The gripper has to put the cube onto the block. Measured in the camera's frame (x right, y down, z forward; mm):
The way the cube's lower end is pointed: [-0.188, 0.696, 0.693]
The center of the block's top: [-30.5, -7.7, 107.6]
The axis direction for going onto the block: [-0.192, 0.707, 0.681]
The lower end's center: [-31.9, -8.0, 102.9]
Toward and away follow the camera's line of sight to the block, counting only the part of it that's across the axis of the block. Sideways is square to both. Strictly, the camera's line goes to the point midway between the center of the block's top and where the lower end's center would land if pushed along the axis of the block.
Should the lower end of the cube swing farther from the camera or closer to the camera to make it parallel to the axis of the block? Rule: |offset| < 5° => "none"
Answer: none

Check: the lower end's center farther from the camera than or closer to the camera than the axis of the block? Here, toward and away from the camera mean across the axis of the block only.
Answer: closer

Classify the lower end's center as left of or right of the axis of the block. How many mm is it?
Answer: left, 2.7 mm

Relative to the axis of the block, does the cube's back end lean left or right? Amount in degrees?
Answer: left, 0.4°
